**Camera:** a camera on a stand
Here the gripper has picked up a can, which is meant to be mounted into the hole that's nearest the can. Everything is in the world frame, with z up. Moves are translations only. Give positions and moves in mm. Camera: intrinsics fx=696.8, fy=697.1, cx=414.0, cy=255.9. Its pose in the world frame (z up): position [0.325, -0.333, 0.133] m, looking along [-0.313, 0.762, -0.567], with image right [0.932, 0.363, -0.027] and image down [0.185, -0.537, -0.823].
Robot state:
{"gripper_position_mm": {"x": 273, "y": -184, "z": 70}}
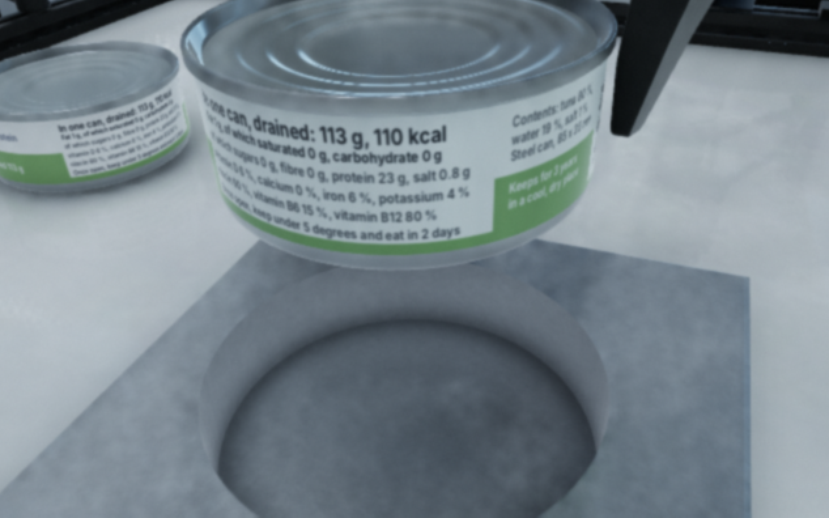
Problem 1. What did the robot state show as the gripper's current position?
{"x": 273, "y": -184, "z": 70}

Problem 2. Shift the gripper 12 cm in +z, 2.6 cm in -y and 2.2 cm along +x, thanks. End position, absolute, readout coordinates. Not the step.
{"x": 295, "y": -210, "z": 190}
